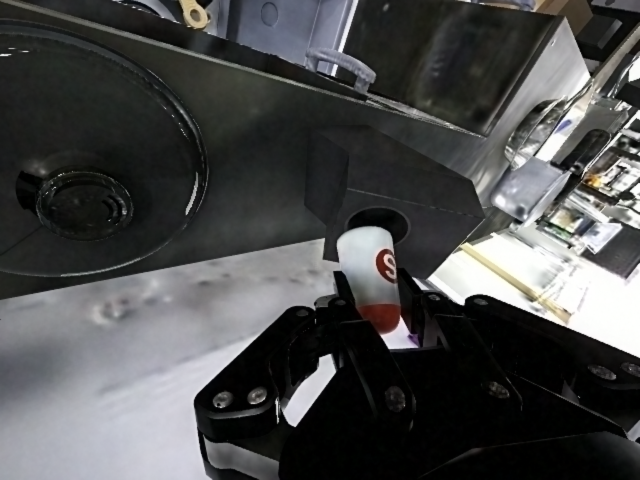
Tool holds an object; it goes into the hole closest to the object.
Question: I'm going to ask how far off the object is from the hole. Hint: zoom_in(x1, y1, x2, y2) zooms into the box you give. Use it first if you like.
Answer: zoom_in(280, 160, 480, 360)
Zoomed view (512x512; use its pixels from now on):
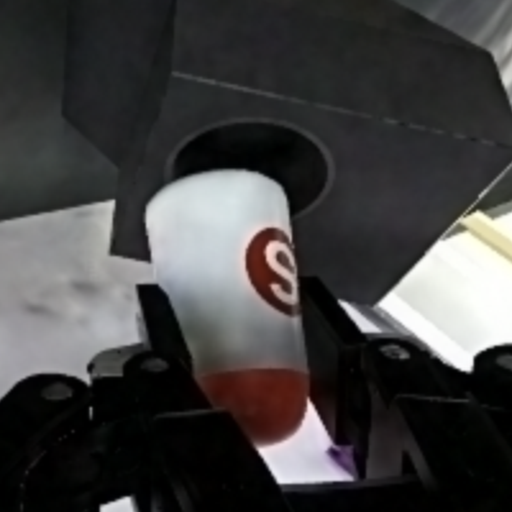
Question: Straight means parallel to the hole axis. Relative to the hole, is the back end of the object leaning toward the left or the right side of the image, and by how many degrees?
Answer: Toward the right side, 8 degrees
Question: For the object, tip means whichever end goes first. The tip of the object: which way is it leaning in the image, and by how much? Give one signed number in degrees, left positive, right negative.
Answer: 8°
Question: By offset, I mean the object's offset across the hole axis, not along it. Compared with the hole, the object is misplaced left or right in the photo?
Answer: Left
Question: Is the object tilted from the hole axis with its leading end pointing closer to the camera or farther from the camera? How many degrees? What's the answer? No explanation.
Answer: Closer, 14 degrees
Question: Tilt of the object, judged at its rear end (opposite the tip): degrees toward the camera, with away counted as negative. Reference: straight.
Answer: -14°
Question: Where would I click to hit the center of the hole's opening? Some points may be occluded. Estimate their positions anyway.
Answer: (247, 178)
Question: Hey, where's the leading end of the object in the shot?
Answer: (213, 198)
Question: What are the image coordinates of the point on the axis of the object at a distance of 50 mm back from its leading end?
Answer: (243, 401)
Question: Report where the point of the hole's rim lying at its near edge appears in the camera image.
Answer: (248, 122)
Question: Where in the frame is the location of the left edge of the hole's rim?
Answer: (170, 179)
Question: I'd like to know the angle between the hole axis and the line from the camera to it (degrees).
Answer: 48 degrees
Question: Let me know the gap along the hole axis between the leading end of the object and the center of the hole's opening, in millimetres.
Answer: 7 mm
